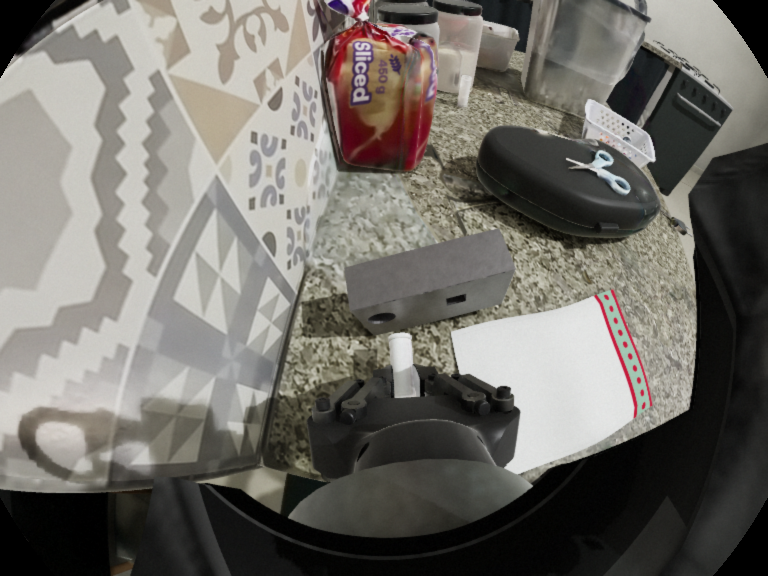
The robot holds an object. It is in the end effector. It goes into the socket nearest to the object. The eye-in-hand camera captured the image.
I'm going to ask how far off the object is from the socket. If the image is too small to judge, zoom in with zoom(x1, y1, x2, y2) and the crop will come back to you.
zoom(310, 290, 450, 430)
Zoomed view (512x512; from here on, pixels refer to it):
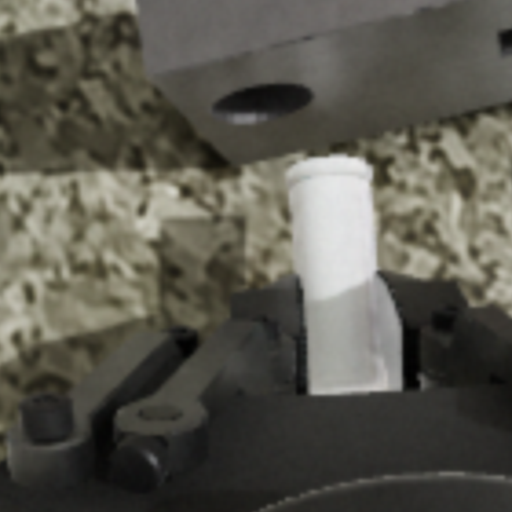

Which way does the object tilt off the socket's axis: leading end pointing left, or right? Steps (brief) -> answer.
Leading end at (328, 168)
30 mm back along its center line: (338, 304)
If it were straight, that would be at (354, 302)
The difference has a component of 16.4 px left
At about 4.79 px/mm, that's 16.4 / 4.79 = 3.4 mm
Its back end leans asin(3.4 / 30) = 7° that way, so its leading end points right
Answer: right

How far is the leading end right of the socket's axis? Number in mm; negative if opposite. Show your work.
Leading end at (328, 168), socket at (261, 104)
Gap along the axis ≈ 16.4 mm
Pushed straight in, it lands at (314, 99)
Its miss has a component of 52.5 px right
Scale that way ≈ 4.54 px/mm
Offset = 52.5 / 4.54 = 11.6 mm
Answer: 11.6

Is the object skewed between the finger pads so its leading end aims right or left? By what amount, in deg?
left, 1 deg

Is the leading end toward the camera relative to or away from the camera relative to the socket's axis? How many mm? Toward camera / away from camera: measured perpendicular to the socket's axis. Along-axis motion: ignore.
Unclear from this view: probably between 3.0 mm toward and 7.0 mm away. I'd look again from closer, or from another side.

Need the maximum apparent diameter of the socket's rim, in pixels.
105 px

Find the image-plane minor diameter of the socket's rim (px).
36 px
